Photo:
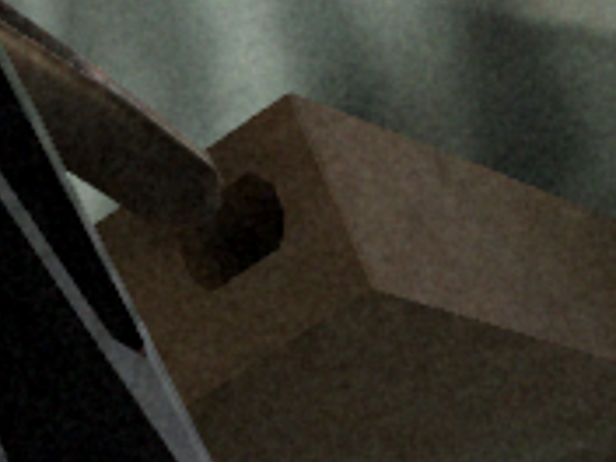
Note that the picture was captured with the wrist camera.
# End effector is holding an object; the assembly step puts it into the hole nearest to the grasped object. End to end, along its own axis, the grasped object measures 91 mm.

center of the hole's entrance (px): (231, 231)
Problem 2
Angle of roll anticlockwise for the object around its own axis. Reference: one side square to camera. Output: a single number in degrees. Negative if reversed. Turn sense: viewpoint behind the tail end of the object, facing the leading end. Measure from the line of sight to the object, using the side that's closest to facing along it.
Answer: -31
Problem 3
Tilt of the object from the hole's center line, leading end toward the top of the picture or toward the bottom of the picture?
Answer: down
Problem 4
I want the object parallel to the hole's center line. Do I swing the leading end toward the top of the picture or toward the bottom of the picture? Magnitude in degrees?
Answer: up, 13°
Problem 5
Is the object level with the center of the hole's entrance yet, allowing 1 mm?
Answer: yes
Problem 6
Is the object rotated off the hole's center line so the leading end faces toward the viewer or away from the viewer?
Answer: toward
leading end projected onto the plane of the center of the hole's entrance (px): (209, 210)
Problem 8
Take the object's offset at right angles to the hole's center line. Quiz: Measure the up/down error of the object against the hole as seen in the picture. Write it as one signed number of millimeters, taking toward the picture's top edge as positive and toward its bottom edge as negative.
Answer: +0.8 mm
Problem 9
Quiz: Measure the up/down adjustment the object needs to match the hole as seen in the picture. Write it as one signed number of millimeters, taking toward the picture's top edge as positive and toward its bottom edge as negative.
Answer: -0.8 mm
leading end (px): (205, 208)
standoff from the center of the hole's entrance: 0.04 cm
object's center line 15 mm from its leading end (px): (55, 99)
